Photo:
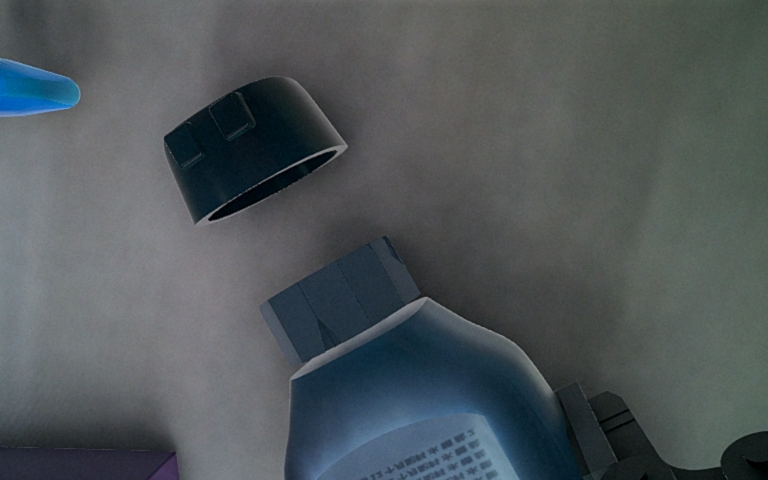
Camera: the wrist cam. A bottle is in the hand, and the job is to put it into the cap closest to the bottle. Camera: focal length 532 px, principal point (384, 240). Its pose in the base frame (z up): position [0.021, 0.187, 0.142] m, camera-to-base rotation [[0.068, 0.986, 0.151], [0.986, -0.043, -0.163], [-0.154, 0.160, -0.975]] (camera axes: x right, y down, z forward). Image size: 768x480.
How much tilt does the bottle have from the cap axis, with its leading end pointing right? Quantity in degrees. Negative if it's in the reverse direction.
+1

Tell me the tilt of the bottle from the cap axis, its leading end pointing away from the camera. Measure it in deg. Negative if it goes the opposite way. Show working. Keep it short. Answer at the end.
If it were straight, the bottle would be seen about 94° from end-on
It's seen about 88° from end-on
Its rear end leans 94 - 88 = 6° toward the camera, so its leading end points away from the camera
Answer: +6

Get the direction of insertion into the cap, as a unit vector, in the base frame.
[-0.90, -0.43, 0.01]

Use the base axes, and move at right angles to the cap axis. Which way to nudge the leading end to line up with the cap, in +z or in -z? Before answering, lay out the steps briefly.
Move right ≈ -0.5 mm, along [-0.41, 0.85, -0.33]
Move away from the camera ≈ 1.9 mm, along [0.13, -0.31, -0.94]
z: -0.5 × -0.33 + 1.9 × -0.94 = -1.6 mm
Answer: -z

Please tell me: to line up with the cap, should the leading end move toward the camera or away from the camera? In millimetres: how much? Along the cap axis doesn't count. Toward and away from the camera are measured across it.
1.9 mm away

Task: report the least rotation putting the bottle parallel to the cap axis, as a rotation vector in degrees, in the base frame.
[-3, 6, -1]

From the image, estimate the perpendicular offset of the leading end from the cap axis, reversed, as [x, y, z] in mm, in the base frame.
[0.5, -1.1, -1.6]

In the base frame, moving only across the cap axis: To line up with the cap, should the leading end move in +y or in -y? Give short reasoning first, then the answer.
Move right ≈ -0.5 mm, along [-0.41, 0.85, -0.33]
Move away from the camera ≈ 1.9 mm, along [0.13, -0.31, -0.94]
y: -0.5 × 0.85 + 1.9 × -0.31 = -1.0 mm
Answer: -y
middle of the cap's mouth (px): (274, 186)
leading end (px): (324, 269)
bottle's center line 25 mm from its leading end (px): (374, 361)
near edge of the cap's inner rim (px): (269, 178)
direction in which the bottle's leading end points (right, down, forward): [-0.49, -0.87, 0.04]

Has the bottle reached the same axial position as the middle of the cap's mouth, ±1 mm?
no
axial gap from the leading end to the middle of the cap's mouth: 23.2 mm
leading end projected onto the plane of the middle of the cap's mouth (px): (275, 184)
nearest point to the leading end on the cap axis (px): (322, 270)
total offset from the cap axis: 2.0 mm
